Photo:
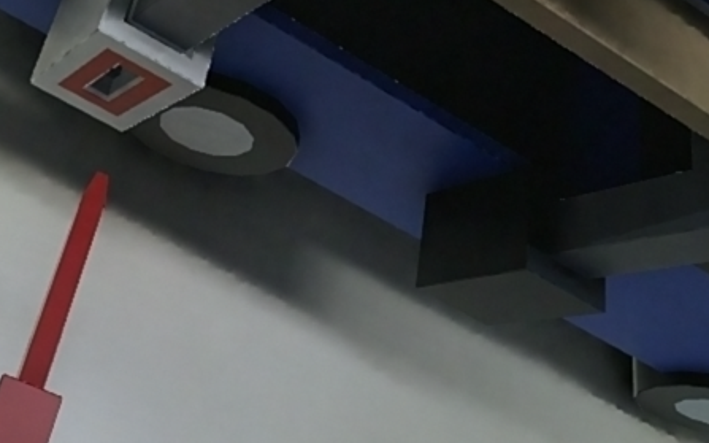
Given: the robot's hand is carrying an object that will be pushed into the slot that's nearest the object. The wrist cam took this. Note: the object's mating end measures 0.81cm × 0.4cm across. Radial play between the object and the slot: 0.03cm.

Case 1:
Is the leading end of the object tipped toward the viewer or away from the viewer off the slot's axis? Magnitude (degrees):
1° toward
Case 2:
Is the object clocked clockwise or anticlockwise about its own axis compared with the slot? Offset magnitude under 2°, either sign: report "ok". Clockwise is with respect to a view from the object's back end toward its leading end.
Anticlockwise
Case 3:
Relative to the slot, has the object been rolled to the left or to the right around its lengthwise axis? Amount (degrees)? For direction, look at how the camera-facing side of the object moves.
18° left
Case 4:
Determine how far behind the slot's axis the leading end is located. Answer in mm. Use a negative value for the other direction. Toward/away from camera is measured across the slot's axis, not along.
-2.6
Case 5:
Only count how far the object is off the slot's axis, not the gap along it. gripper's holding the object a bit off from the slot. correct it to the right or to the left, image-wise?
to the left
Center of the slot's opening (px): (113, 84)
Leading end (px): (100, 178)
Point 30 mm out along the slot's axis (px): (59, 232)
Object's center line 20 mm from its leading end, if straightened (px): (62, 289)
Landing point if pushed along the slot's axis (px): (132, 84)
